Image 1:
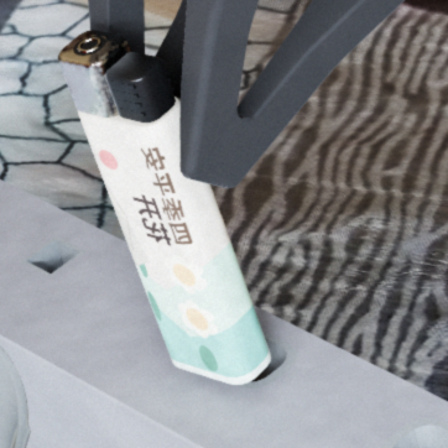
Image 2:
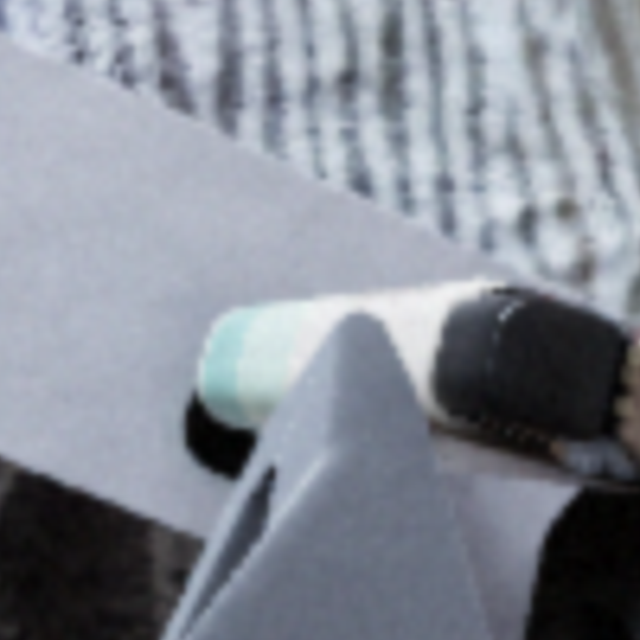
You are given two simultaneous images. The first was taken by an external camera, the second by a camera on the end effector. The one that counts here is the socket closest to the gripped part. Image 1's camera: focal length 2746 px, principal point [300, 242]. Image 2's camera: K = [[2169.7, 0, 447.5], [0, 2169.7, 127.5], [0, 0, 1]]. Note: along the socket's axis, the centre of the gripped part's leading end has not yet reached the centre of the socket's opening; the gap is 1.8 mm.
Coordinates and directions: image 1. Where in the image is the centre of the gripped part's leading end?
[222, 361]

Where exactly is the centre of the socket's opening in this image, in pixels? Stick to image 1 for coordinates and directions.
[236, 350]

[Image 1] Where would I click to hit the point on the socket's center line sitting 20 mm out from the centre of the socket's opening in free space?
[215, 279]

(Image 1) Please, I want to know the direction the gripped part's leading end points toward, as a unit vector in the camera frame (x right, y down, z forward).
[0.26, 0.78, 0.56]

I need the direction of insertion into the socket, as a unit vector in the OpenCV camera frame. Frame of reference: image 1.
[0.21, 0.78, 0.59]

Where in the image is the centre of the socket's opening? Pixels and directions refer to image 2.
[300, 440]

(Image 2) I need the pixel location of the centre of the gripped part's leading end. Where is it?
[308, 385]

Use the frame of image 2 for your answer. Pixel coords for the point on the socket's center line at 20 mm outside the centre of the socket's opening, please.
[347, 445]

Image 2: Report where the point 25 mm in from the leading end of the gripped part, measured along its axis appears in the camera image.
[385, 386]

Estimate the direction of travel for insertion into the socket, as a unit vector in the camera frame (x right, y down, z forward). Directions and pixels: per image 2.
[-0.28, 0.11, 0.95]

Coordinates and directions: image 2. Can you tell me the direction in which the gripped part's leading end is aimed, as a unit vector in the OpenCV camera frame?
[-0.35, 0.11, 0.93]

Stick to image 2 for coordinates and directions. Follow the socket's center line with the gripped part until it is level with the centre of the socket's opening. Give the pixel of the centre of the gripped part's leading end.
[304, 385]

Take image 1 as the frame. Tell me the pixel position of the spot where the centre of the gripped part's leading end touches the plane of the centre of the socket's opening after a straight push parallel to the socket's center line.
[224, 367]

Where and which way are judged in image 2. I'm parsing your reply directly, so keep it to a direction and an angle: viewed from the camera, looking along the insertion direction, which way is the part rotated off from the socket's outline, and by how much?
counterclockwise 7°

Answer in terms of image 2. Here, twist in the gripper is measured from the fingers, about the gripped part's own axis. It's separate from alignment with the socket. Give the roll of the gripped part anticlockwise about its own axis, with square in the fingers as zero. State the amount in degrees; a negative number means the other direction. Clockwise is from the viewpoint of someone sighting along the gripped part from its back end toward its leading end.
7

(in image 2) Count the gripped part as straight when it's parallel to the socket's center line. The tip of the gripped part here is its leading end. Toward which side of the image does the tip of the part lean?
Left

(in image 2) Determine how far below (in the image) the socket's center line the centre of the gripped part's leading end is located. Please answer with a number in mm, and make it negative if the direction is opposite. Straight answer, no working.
-5.6

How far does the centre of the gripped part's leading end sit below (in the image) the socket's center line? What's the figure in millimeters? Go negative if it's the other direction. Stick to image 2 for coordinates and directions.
-5.6
